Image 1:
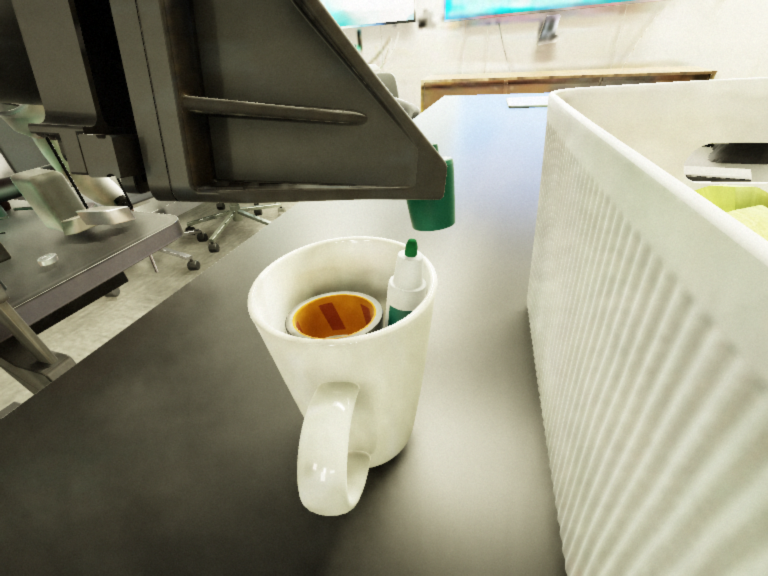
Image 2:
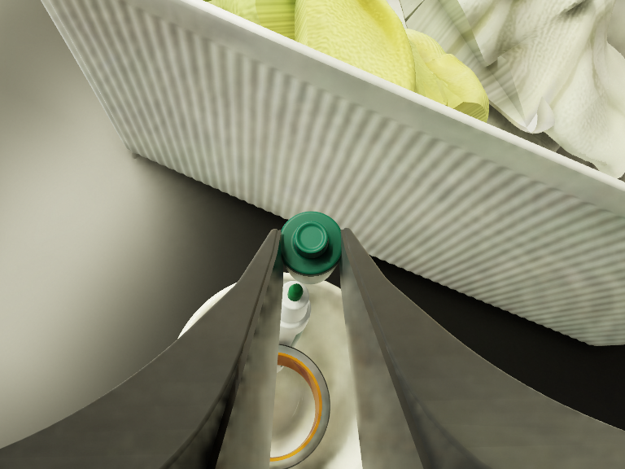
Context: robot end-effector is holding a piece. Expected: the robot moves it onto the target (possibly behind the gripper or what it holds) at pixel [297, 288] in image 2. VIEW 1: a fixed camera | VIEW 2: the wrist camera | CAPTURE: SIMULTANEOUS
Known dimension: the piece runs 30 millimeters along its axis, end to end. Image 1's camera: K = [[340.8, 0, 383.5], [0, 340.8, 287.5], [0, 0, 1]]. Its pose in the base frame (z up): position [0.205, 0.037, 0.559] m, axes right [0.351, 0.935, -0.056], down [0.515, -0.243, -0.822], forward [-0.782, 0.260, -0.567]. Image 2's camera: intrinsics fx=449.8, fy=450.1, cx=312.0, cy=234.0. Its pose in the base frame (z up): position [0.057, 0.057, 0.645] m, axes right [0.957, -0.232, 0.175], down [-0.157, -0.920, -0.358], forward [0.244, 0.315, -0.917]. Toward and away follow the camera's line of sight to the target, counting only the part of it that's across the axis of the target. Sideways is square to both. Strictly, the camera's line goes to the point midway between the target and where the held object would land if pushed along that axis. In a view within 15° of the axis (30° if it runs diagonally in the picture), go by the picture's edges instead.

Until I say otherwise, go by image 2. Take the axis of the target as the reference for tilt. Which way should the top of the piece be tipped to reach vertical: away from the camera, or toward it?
away

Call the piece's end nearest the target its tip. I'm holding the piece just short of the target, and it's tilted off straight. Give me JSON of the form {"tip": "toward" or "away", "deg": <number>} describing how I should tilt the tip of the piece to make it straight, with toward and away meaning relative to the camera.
{"tip": "toward", "deg": 9.1}

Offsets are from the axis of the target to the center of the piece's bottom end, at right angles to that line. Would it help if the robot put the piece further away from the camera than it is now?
No

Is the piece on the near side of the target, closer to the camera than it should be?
No

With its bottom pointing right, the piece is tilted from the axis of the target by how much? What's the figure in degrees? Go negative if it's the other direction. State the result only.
6.6
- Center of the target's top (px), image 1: (411, 239)
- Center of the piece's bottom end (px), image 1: (433, 225)
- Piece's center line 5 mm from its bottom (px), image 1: (432, 212)
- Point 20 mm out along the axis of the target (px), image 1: (411, 192)
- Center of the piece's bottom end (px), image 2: (310, 260)
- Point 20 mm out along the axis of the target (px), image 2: (306, 271)
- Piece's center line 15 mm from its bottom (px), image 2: (310, 248)
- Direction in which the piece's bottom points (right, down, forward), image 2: [0.00, 0.28, 0.96]
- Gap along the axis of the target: 7 mm
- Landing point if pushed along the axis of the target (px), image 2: (307, 266)
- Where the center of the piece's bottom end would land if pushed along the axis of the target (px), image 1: (433, 241)

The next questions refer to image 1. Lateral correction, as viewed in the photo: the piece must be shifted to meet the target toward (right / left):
Left

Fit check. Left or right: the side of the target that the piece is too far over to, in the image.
Right
